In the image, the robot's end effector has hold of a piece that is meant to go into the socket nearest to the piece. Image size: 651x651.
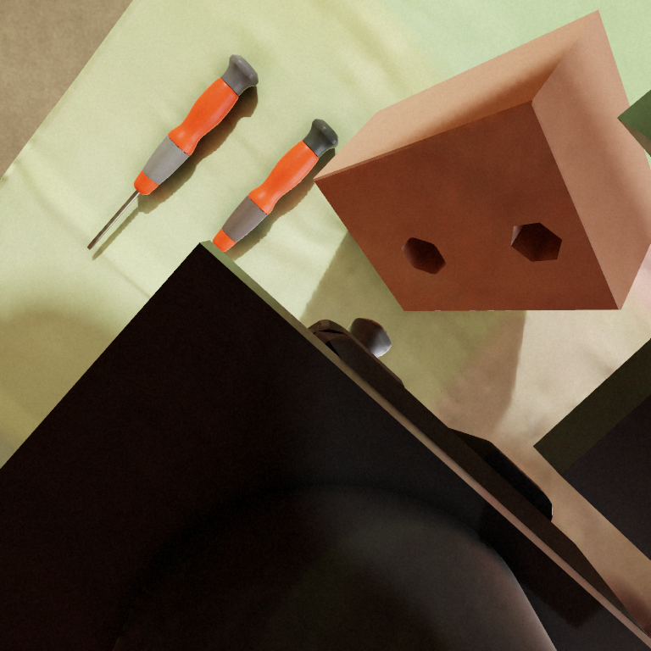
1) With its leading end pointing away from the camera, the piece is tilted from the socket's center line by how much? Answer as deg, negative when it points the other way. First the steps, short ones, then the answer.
If it were straight, the piece would be seen about 63° from end-on
It's seen about 62° from end-on
Its back end leans 63 - 62 = 1° toward the camera, so its leading end points away from the camera
So: 1

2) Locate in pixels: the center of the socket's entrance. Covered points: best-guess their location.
(423, 256)

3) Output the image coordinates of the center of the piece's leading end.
(374, 329)

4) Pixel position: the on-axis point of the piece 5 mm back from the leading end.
(367, 339)

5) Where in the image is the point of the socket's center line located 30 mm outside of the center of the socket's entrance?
(384, 310)

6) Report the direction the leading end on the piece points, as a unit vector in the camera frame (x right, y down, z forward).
[0.55, -0.72, 0.42]

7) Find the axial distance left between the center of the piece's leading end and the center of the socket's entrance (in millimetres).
39.4 mm

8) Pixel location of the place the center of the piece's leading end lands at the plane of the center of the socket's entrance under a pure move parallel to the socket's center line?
(427, 256)

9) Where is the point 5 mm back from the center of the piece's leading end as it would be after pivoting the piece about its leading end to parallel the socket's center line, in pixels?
(367, 339)
